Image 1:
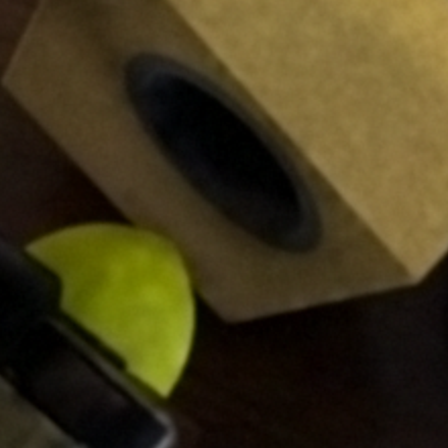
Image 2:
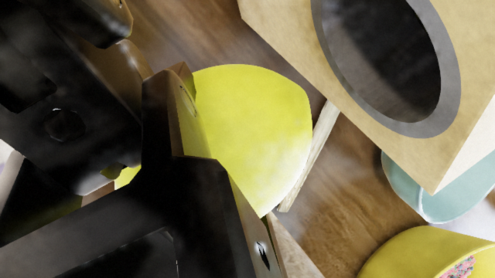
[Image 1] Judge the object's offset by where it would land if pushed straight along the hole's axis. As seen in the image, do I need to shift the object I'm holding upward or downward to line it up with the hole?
upward
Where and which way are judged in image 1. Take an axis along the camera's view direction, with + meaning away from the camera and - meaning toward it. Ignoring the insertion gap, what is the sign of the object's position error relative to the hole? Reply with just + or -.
+
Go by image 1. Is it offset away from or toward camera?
Away
